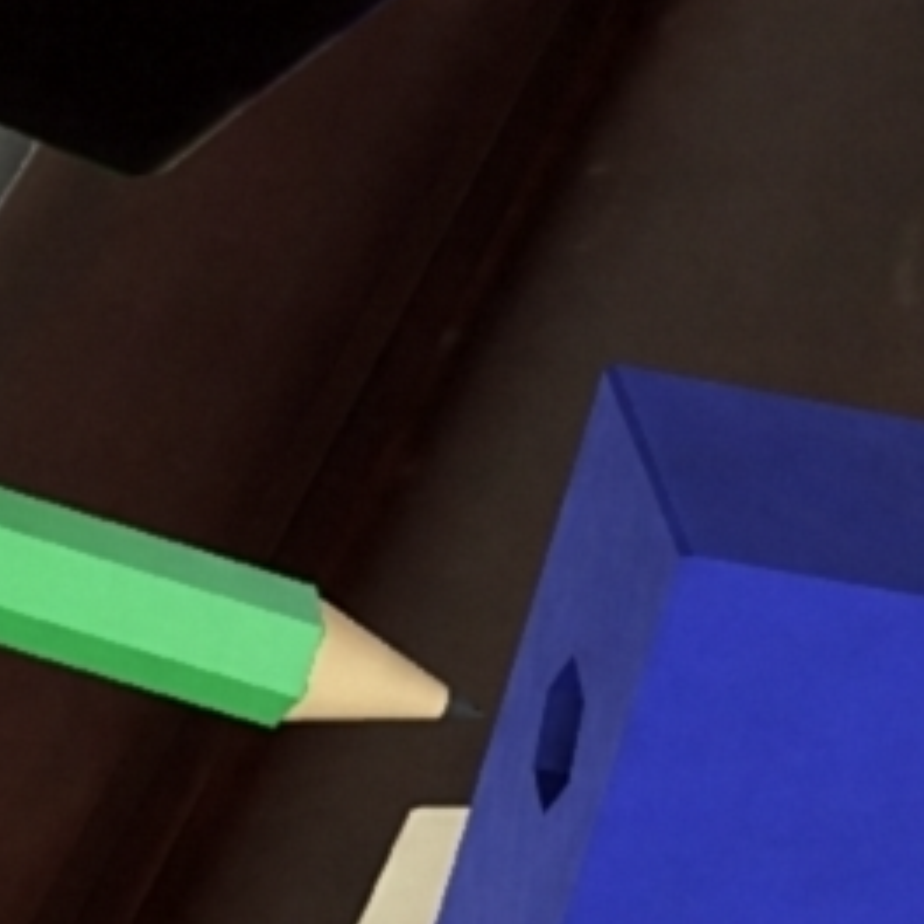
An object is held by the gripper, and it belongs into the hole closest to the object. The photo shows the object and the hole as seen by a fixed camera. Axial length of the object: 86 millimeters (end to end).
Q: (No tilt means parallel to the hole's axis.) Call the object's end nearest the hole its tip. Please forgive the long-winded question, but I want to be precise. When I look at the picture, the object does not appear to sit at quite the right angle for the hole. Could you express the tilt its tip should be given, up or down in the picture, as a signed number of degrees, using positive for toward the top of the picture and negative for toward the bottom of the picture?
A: +7°
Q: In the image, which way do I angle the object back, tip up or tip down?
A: Tip up
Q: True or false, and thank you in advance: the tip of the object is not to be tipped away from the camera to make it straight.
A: True
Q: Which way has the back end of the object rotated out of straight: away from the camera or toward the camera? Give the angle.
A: Toward the camera, 6°
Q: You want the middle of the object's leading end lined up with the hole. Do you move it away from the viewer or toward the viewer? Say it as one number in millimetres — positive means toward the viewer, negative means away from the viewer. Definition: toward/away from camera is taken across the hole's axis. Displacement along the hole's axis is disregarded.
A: -2
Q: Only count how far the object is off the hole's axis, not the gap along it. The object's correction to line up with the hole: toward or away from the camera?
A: Away
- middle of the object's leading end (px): (482, 715)
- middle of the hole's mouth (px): (558, 734)
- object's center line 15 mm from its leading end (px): (230, 637)
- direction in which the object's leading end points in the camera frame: [0.91, 0.25, 0.33]
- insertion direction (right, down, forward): [0.97, 0.14, 0.22]
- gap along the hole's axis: 5 mm
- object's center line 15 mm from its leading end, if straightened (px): (215, 670)
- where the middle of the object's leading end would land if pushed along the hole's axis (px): (568, 729)
